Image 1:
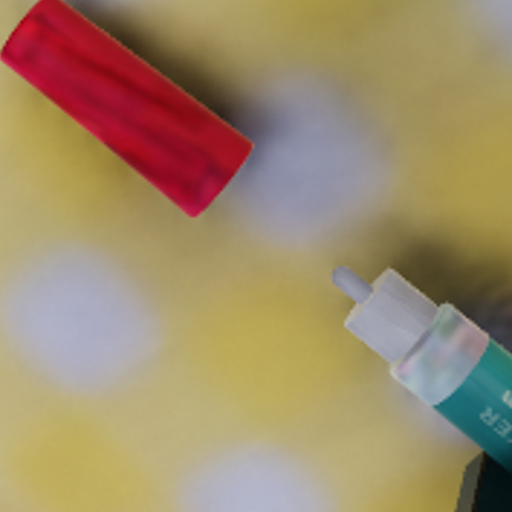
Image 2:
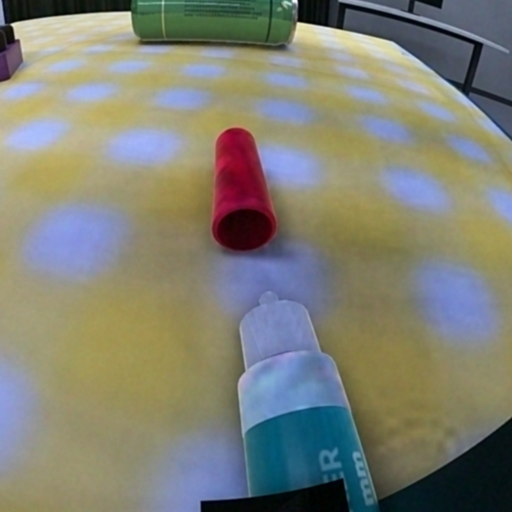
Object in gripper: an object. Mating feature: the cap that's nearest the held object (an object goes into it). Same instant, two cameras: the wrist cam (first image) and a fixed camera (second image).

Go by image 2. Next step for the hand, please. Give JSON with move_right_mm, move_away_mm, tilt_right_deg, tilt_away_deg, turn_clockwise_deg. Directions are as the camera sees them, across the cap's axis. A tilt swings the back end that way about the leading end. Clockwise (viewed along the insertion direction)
{"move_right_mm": -3.2, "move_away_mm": 4.3, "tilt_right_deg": -5, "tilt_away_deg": 7, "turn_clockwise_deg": 0}
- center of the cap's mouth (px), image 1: (223, 181)
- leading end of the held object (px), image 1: (333, 269)
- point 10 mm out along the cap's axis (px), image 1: (269, 218)
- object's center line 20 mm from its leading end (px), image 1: (425, 343)
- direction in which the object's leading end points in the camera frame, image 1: [-0.78, -0.62, -0.08]
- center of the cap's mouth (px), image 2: (244, 230)
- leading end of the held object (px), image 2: (267, 293)
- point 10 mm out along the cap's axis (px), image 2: (248, 260)
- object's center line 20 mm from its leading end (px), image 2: (289, 385)
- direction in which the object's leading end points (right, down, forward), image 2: [-0.05, -0.50, 0.86]
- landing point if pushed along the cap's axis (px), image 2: (255, 215)
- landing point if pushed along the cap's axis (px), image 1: (225, 184)
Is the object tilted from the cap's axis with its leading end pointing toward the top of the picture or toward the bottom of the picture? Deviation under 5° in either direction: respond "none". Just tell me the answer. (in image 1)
none
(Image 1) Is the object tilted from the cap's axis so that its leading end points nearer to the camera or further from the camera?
further
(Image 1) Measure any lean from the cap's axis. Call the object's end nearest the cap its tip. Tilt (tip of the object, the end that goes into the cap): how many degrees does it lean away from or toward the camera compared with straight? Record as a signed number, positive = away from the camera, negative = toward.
8°
